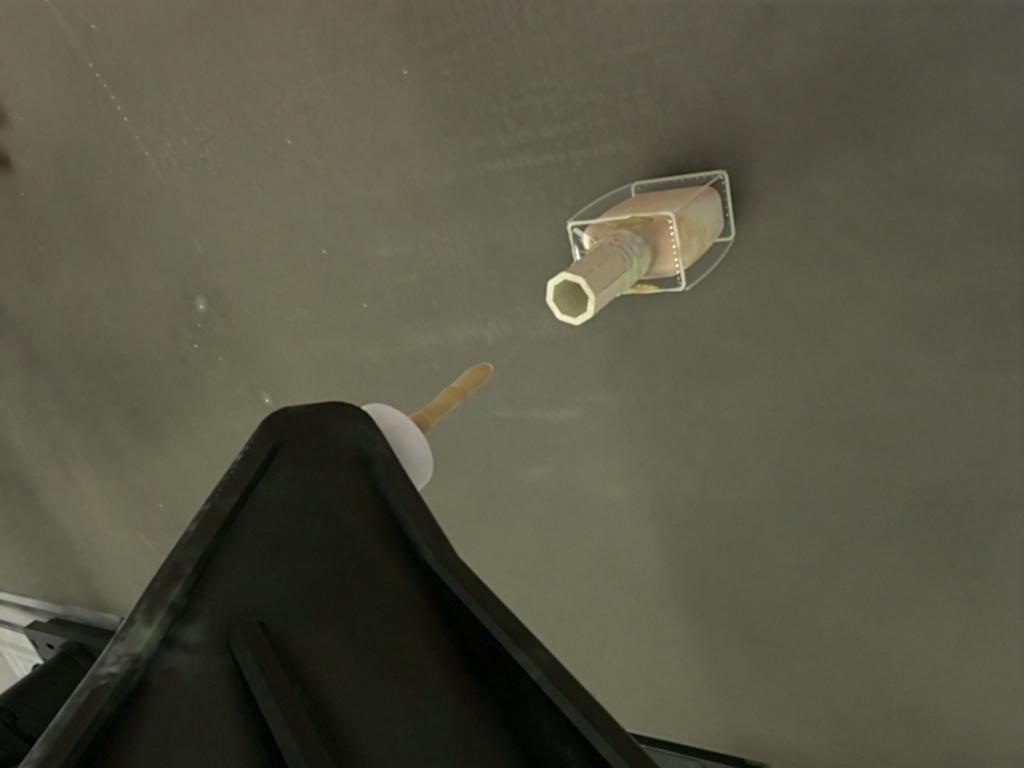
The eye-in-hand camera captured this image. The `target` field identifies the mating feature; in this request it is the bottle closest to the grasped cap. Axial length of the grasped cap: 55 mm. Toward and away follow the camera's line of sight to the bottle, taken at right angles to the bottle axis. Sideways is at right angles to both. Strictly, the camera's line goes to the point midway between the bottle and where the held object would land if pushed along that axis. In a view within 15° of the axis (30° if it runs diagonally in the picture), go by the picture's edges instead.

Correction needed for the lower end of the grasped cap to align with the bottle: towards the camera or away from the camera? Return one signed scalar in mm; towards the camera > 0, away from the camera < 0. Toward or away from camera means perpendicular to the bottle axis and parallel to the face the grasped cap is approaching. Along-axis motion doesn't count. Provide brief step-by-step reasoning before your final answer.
Leading end at (487, 367), bottle at (570, 298)
Gap along the axis ≈ 26.1 mm
Pushed straight in, it lands at (556, 311)
Its miss has a component of 18.4 px away from the camera
Scale that way ≈ 4.09 px/mm
Offset = 18.4 / 4.09 = 4.5 mm
=> +4.5
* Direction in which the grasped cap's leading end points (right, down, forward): [0.50, -0.46, 0.74]
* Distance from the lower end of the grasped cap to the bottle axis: 4.5 mm
